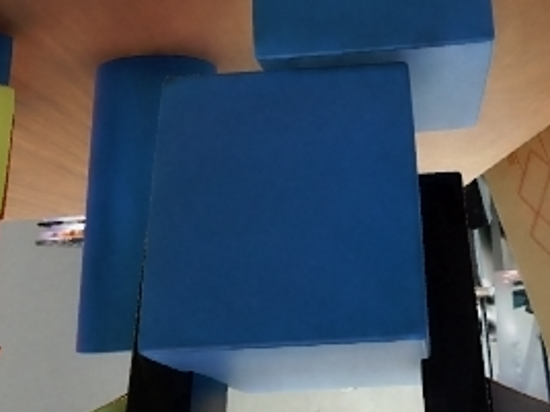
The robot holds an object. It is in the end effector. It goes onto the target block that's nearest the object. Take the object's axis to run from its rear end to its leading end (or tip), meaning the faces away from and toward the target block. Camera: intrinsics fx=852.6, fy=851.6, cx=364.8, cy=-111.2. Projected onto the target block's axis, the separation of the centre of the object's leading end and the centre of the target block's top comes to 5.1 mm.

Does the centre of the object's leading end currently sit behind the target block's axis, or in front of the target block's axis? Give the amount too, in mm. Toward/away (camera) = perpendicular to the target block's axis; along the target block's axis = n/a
Behind, 2.4 mm
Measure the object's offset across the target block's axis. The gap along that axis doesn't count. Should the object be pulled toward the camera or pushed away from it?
pulled
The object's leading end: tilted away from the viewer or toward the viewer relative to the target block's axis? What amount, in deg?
Away, 9 degrees
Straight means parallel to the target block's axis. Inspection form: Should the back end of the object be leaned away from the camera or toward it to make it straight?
The back end should be leaned 9° away from the camera.
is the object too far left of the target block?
yes
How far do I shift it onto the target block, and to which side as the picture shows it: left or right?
11.1 mm to the right
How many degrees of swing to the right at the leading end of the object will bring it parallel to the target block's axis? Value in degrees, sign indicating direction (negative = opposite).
-1
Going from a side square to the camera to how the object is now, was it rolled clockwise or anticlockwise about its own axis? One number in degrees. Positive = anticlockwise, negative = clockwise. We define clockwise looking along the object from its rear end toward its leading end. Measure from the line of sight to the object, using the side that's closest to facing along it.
+7
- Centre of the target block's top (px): (388, 101)
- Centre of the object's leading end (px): (314, 145)
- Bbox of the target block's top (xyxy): [248, 39, 500, 141]
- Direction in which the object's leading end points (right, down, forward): [-0.04, -0.83, 0.56]
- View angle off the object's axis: 73 degrees
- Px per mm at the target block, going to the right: 6.8
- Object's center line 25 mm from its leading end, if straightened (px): (321, 338)
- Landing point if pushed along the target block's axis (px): (313, 109)
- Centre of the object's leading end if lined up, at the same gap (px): (390, 137)
